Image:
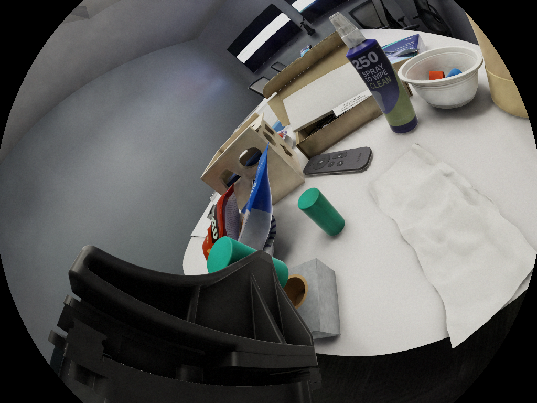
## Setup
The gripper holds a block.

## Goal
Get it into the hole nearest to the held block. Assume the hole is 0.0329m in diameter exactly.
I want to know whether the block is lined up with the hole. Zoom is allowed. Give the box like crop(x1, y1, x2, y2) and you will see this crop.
crop(190, 220, 330, 360)
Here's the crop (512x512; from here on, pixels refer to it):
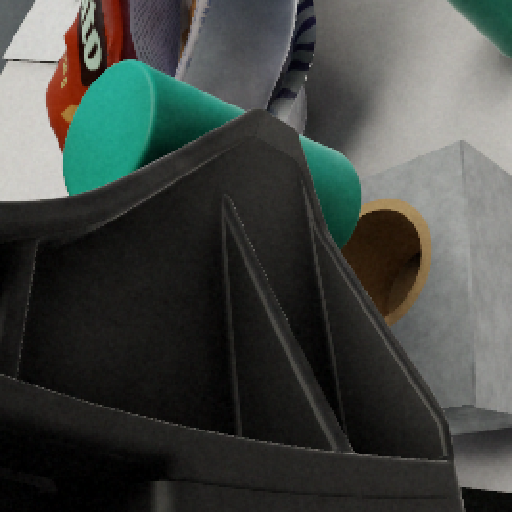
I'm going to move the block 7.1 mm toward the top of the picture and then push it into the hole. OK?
No. That move goes the wrong way. Tilt the block's tail end 7 degrees toward the top of the picture and 8 degrees to the far side, pivoting on its leading end. Move the block 7.1 mm toward the bottom of the picture. Then slide it straight in.
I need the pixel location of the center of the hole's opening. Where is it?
(369, 266)
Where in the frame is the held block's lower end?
(312, 207)
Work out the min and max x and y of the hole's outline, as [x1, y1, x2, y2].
[321, 209, 421, 325]
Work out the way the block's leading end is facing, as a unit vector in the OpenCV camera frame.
[0.66, 0.47, 0.58]
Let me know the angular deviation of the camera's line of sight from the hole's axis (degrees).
43
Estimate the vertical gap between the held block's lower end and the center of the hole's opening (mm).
27.2
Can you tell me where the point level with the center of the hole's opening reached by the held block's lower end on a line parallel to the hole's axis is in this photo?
(382, 243)
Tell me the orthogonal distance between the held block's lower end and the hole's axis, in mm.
7.2
